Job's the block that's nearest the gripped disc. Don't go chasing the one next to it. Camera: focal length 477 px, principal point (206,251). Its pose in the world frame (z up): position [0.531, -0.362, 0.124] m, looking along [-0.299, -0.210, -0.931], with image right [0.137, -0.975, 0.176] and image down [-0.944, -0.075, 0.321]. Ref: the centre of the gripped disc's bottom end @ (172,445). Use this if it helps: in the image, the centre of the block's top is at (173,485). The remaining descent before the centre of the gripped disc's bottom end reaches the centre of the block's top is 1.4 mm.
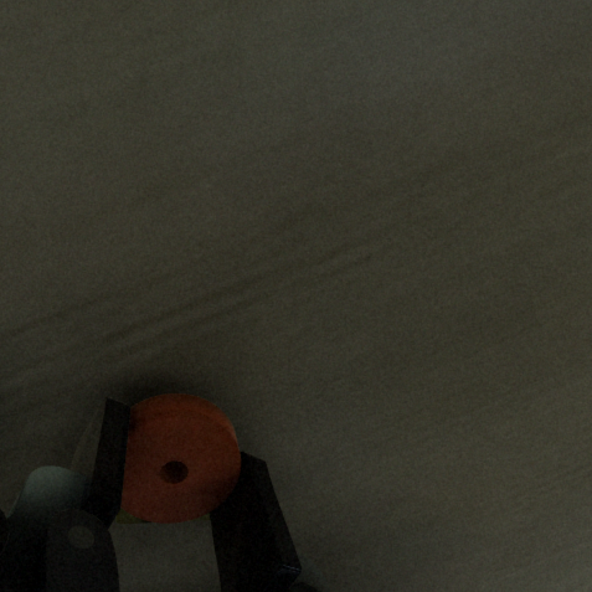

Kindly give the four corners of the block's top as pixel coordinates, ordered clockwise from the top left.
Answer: (123,443), (231,442), (217,521), (115,526)
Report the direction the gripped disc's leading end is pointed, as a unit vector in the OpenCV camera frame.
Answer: [-0.10, -0.33, 0.94]
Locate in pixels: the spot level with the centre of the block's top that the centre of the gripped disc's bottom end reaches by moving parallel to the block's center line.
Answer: (171,442)
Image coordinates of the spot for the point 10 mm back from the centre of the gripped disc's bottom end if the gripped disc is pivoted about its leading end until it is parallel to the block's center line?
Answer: (176,472)
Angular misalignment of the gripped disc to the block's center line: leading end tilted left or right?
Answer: right
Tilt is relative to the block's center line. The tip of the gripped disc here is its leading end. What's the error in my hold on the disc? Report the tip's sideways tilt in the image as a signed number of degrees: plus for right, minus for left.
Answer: 4°
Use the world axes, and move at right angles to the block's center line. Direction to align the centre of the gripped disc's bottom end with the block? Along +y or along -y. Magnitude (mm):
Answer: -y, 2.2 mm
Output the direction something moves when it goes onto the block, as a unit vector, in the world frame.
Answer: [0.00, 0.00, -1.00]
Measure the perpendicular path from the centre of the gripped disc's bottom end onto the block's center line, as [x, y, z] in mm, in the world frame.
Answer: [-15.5, -2.2, 0.0]
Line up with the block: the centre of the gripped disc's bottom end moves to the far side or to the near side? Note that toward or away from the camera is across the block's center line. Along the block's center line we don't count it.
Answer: far side
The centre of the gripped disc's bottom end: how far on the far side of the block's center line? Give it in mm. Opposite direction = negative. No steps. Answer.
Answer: -15.6
